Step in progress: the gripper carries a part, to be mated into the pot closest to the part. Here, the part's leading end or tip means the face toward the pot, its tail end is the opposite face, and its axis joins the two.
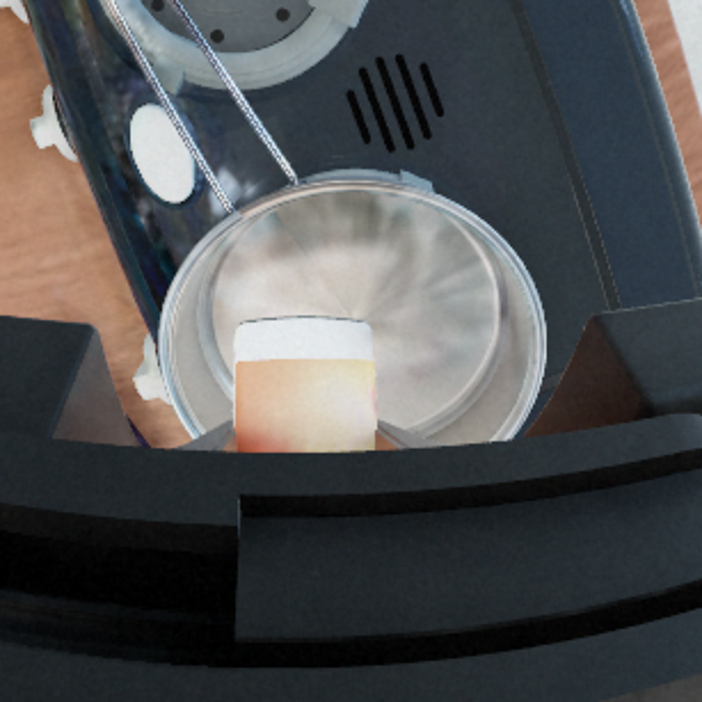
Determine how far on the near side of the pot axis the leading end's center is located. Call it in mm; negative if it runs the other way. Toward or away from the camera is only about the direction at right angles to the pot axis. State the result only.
-1.7
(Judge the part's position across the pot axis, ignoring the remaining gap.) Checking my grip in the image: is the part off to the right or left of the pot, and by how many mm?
Left, 10.4 mm
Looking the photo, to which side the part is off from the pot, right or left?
Left
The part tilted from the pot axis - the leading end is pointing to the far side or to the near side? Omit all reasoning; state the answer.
near side
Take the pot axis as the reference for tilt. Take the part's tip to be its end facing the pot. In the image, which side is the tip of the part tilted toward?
Left
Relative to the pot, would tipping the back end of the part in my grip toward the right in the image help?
No
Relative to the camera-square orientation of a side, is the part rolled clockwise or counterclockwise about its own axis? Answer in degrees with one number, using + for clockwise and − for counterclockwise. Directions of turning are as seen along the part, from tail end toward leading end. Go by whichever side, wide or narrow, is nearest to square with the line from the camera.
2
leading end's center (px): [301, 416]
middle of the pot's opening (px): [352, 366]
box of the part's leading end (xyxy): [235, 311, 369, 498]
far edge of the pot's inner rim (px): [332, 506]
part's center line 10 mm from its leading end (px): [302, 446]
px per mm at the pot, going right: 4.0
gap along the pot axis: 24.3 mm
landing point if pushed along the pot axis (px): [310, 367]
